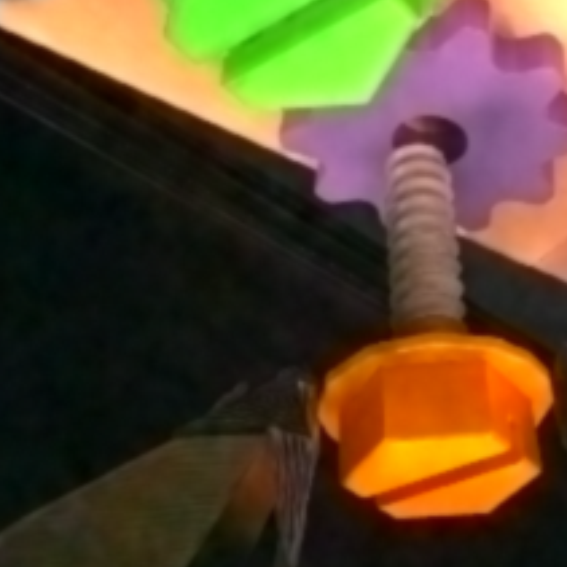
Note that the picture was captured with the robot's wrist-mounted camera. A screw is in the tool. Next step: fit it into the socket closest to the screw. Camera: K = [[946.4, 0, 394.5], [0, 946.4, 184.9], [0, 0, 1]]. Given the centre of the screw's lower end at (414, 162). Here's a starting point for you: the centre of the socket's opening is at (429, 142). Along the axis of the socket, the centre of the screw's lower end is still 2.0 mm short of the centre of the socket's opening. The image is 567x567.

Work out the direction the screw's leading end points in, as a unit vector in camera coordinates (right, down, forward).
[-0.04, -0.73, 0.68]
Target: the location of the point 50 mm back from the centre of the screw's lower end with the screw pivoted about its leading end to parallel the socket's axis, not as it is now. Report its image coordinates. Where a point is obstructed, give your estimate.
(394, 422)
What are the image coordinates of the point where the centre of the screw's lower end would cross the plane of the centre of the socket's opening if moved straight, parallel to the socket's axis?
(415, 154)
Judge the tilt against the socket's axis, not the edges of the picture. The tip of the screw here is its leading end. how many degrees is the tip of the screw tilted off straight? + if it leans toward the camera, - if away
-3°
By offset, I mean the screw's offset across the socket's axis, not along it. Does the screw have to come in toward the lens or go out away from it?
in
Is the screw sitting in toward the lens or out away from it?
out
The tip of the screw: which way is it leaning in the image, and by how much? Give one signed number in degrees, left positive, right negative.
6°
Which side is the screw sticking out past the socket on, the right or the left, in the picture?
left
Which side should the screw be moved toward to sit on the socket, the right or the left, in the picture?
right
